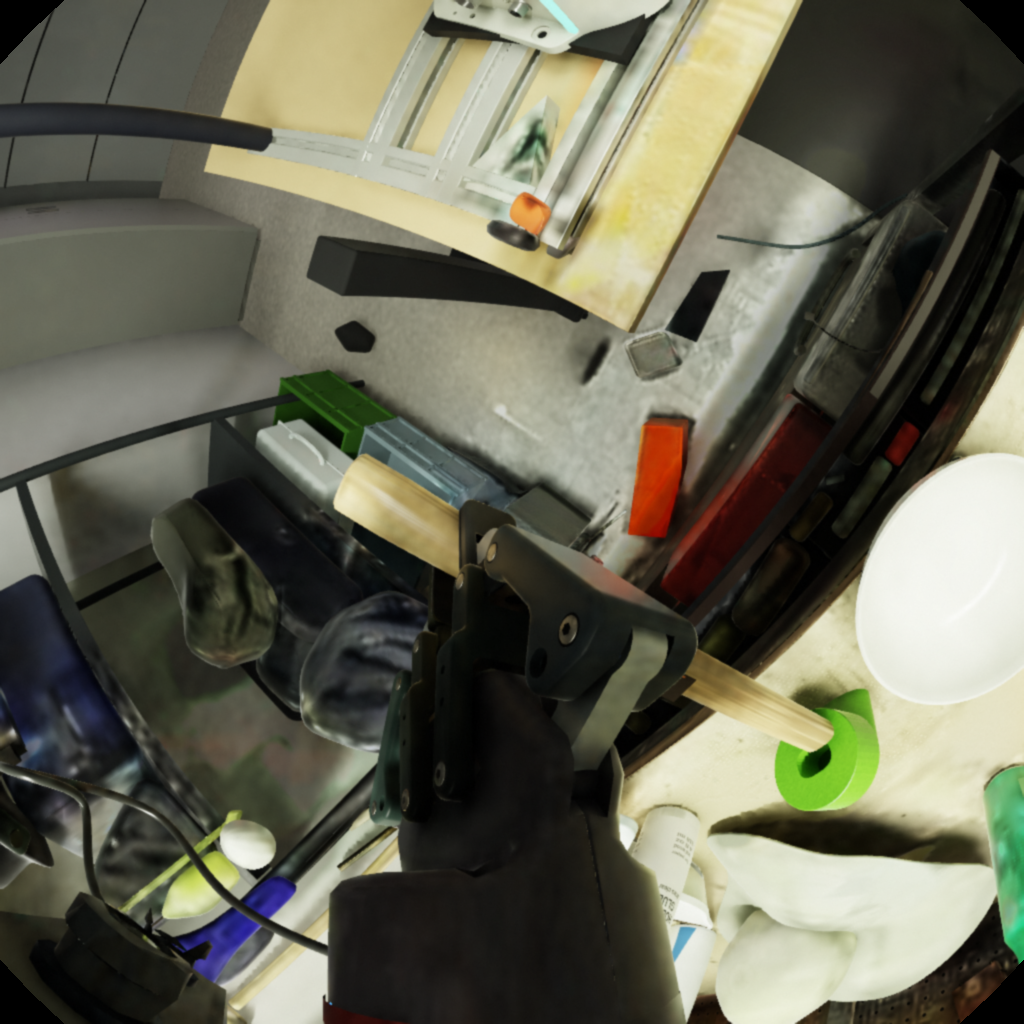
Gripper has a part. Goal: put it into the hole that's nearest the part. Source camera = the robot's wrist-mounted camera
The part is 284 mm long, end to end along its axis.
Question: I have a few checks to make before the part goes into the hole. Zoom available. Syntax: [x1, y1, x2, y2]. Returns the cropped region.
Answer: [730, 670, 870, 810]
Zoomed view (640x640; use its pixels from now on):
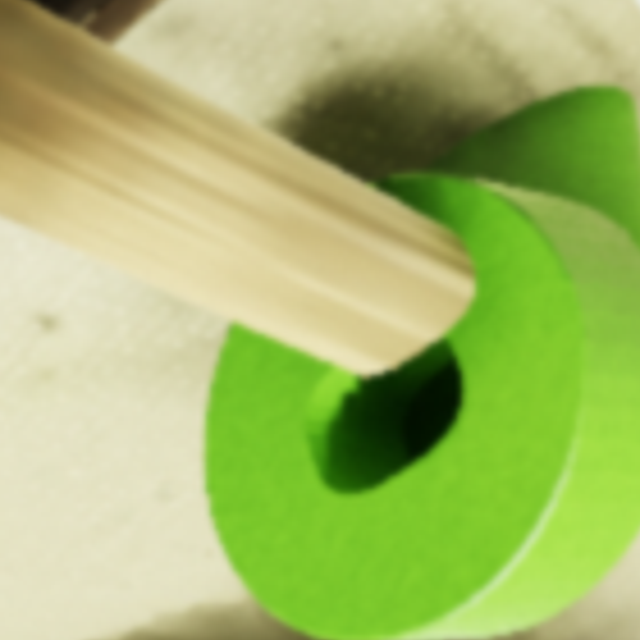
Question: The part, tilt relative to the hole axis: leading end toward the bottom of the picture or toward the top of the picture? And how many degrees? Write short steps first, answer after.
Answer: Leading end at (404, 303)
50 mm back along its center line: (196, 201)
If it were straight, that would be at (175, 266)
The difference has a component of 67.0 px toward the top of the picture
At about 8.56 px/mm, that's 67.0 / 8.56 = 7.8 mm
Its rear end leans asin(7.8 / 50) = 9° that way, so its leading end points toward the bottom of the picture
Answer: down, 9 degrees
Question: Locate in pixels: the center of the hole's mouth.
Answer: (382, 407)
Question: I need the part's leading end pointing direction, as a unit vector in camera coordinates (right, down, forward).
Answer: [0.85, 0.51, 0.15]
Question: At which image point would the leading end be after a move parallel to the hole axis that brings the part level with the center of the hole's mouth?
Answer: (425, 306)
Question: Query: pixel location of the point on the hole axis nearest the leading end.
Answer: (361, 405)
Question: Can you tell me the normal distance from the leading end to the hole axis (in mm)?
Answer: 14.5 mm
